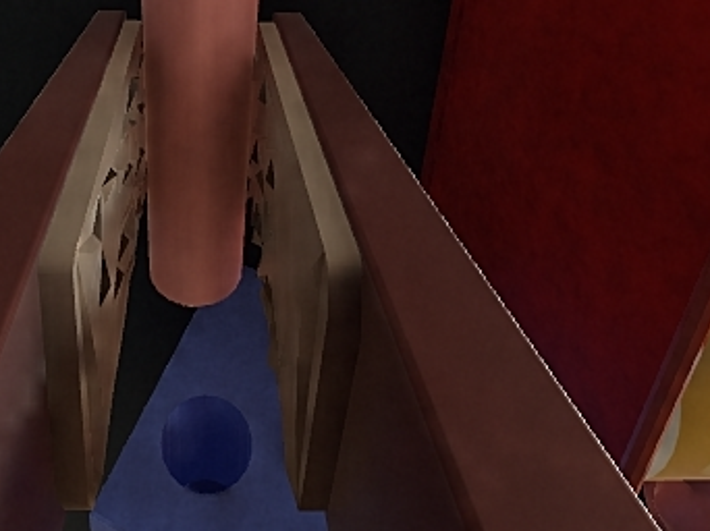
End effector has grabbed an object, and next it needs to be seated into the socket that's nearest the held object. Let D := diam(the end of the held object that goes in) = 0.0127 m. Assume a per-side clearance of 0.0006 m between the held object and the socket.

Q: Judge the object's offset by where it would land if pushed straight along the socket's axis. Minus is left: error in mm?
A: -1.7 mm
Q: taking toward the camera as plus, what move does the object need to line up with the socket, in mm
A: +1.9 mm
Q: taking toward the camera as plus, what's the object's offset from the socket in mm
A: -1.9 mm
